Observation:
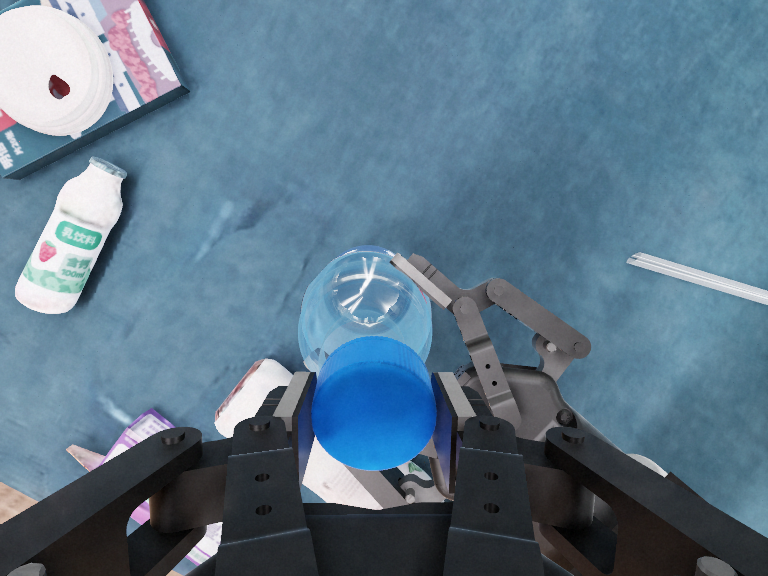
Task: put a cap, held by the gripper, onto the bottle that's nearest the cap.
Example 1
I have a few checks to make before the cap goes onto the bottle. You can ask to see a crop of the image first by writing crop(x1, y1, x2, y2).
crop(230, 250, 460, 480)
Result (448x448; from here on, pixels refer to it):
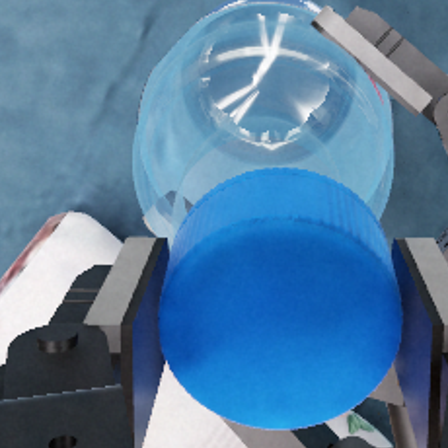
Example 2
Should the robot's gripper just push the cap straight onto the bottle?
No. Swing the cap's tail end 8 degrees to the near side, pivoting on its leading end. Move the cap 3.9 mm left and 6.4 mm to the near side. Then push it straight on.
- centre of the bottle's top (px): (260, 222)
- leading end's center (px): (280, 268)
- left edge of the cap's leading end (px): (169, 267)
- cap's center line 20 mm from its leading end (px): (280, 330)
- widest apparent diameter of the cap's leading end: 220 px
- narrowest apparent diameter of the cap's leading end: 196 px
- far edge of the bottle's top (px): (259, 307)
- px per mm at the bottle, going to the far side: 5.0
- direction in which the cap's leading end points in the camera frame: [-0.02, -0.29, 0.96]
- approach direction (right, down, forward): [-0.03, -0.16, 0.99]
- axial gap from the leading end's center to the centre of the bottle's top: 6.7 mm
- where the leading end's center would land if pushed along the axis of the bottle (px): (280, 255)
